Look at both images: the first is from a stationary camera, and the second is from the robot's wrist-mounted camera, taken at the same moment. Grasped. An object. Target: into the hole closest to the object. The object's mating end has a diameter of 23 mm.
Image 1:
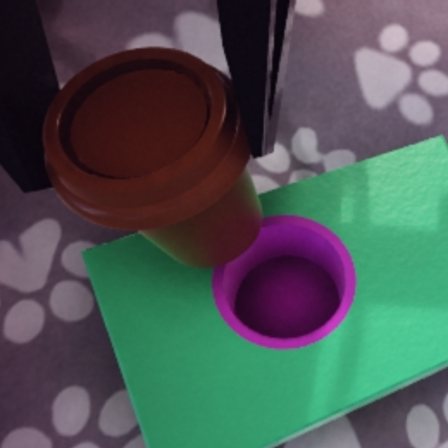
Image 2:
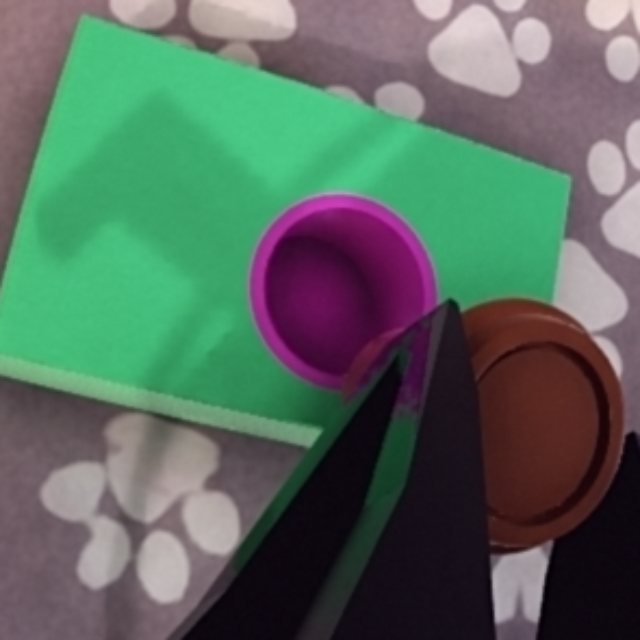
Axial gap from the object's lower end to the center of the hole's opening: 5.0 mm
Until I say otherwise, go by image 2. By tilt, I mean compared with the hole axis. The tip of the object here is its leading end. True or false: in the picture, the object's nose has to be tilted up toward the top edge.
False
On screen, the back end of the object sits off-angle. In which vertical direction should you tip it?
Up
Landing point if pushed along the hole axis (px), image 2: x=387, y=400
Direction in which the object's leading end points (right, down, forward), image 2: [-0.54, -0.06, 0.84]
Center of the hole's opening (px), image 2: x=346, y=290
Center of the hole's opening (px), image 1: x=285, y=279
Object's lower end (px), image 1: x=214, y=225
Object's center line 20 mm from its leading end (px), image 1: x=171, y=165
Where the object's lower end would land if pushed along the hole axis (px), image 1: x=217, y=234
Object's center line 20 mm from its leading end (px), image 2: x=480, y=419
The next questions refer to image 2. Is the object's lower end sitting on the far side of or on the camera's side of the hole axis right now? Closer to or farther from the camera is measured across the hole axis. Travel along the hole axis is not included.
Far side
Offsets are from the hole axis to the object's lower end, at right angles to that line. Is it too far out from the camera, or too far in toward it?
Too far out from the camera, 1.0 mm.
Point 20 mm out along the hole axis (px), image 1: x=282, y=244
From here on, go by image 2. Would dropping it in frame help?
No
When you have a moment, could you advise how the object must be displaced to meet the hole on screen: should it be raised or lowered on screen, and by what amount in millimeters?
Raised, 16.8 mm
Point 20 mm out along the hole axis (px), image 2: x=402, y=265
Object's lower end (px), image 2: x=401, y=398
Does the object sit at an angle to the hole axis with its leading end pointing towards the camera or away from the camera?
Towards
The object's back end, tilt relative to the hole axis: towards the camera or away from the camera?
Away
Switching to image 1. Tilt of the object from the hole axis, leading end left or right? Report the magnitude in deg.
9 degrees right
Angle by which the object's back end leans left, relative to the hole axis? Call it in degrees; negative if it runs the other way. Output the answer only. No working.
9
